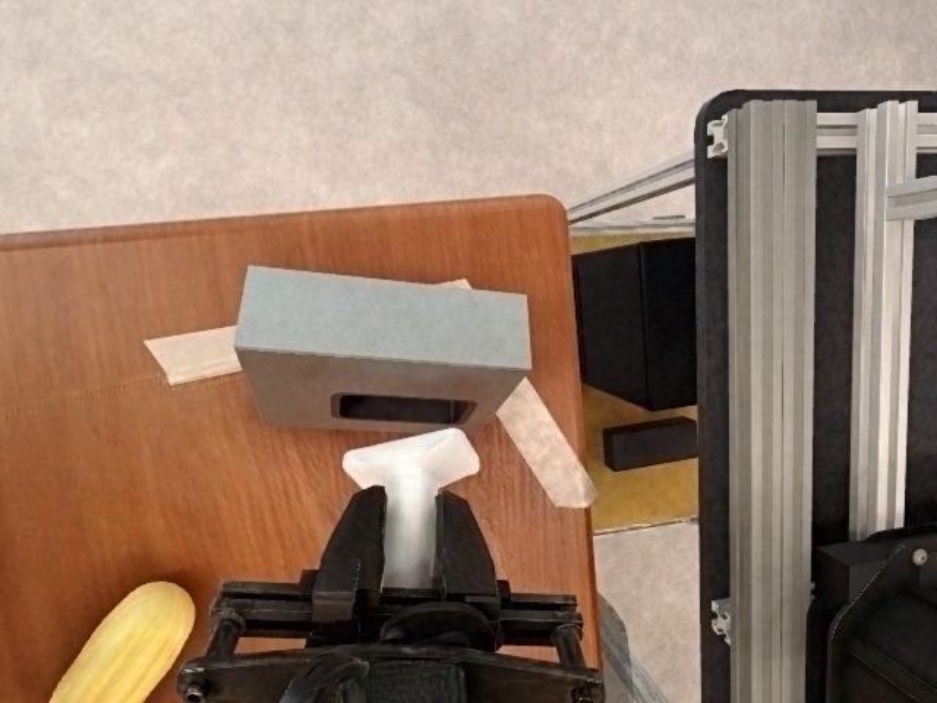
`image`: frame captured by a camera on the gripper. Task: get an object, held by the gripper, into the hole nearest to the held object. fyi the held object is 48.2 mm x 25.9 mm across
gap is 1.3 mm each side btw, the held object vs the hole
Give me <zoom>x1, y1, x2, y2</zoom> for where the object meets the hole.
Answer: <zoom>210, 320, 580, 690</zoom>
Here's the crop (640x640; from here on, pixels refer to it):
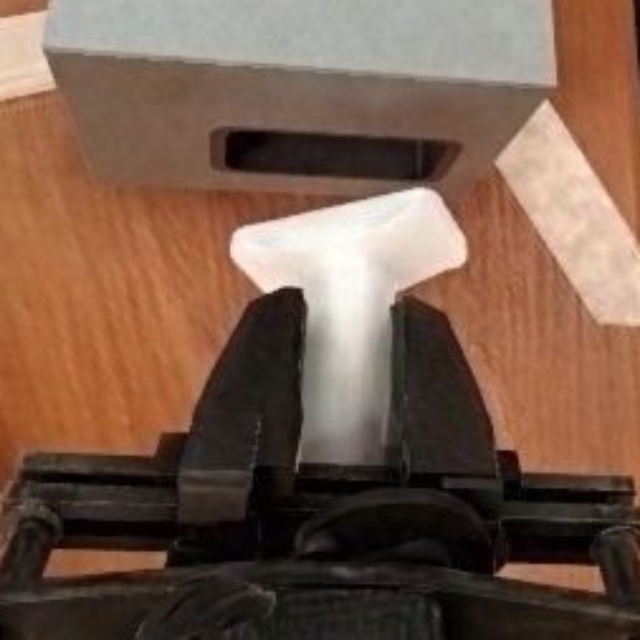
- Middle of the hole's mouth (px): x=334, y=157
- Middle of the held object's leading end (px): x=350, y=237
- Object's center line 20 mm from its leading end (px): x=346, y=319
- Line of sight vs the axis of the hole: 71°
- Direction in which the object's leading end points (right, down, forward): [-0.03, -0.73, 0.68]
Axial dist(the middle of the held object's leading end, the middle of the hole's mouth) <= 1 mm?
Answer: No
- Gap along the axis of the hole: 21 mm
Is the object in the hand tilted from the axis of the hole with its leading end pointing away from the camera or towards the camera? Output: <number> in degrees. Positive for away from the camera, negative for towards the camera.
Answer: +18
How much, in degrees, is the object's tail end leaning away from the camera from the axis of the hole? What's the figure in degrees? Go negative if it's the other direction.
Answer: -18
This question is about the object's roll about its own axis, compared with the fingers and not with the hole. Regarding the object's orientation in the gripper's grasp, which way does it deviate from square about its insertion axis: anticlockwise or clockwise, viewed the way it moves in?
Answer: Anticlockwise
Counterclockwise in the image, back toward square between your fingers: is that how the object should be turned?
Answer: No
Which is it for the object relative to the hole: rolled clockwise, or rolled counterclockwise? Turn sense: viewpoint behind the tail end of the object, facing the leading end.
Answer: Counterclockwise
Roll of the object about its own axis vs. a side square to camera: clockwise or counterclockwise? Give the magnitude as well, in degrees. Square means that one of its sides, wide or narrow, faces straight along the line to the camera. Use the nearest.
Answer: 24° counterclockwise
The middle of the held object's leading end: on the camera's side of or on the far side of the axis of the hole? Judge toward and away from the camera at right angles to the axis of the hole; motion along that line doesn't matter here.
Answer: Camera's side
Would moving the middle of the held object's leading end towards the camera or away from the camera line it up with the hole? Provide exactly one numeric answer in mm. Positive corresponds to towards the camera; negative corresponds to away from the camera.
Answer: -7
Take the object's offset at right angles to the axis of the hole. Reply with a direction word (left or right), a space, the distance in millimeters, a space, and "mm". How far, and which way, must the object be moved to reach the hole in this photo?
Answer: left 4 mm
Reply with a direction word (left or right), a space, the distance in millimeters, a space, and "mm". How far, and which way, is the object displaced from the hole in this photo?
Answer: right 4 mm
